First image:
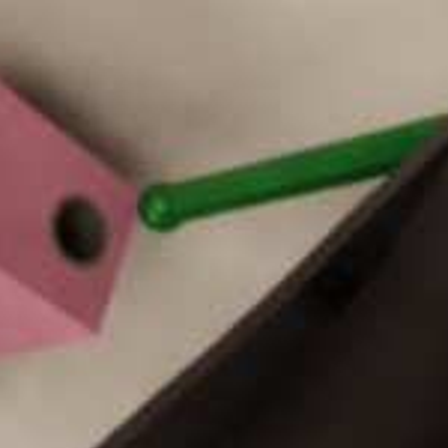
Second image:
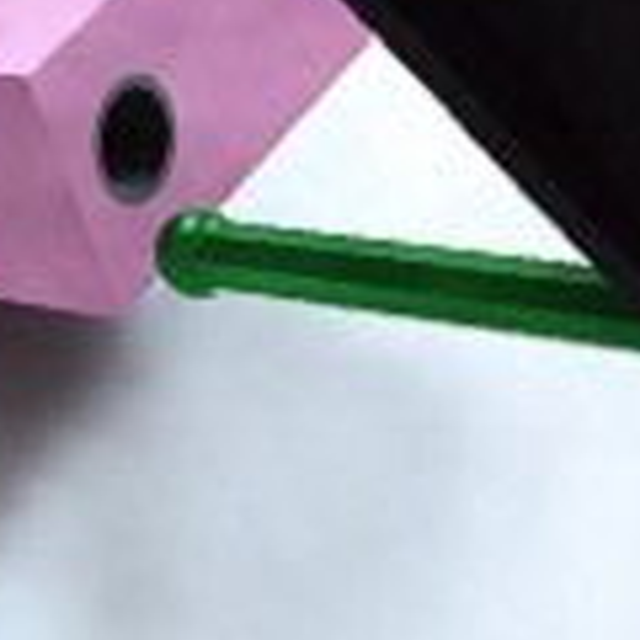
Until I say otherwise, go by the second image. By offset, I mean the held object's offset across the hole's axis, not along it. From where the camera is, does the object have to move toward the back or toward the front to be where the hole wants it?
back
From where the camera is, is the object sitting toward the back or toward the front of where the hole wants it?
front
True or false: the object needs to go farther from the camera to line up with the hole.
True
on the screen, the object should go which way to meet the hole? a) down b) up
b
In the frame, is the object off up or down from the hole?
down
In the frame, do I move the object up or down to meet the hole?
up
